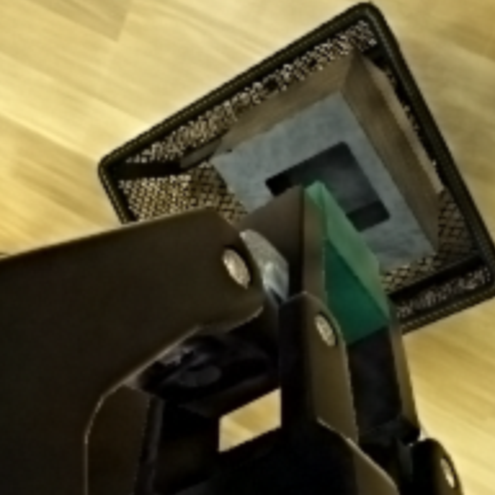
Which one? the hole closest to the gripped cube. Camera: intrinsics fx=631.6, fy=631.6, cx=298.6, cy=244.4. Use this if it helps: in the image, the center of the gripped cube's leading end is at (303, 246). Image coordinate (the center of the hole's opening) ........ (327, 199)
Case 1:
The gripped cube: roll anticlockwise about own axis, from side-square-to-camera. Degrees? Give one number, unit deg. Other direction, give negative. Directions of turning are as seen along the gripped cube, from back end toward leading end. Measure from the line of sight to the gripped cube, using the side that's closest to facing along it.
30
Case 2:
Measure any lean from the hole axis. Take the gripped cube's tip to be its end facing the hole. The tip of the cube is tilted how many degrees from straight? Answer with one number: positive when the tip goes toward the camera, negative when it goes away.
-5°
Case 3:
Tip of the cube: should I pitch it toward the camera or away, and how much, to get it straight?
Toward, 5°
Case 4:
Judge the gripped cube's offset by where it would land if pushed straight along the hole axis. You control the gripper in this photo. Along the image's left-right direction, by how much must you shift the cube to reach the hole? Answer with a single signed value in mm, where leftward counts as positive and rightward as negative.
-2 mm
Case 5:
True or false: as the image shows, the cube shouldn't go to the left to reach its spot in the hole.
True
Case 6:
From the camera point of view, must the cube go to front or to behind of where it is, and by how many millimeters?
To behind, 7 mm
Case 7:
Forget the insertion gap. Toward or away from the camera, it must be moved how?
Away from the camera
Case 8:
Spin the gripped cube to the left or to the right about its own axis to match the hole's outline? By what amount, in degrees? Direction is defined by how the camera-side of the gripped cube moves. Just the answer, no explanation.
1 degree right
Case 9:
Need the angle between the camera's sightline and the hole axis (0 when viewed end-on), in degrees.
31
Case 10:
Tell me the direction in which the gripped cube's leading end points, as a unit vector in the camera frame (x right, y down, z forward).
[-0.03, -0.52, 0.85]
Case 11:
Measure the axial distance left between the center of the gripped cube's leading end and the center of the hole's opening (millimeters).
36
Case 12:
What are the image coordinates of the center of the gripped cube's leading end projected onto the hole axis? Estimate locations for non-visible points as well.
(306, 273)
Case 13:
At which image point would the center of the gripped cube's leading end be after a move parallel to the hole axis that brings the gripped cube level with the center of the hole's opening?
(325, 175)
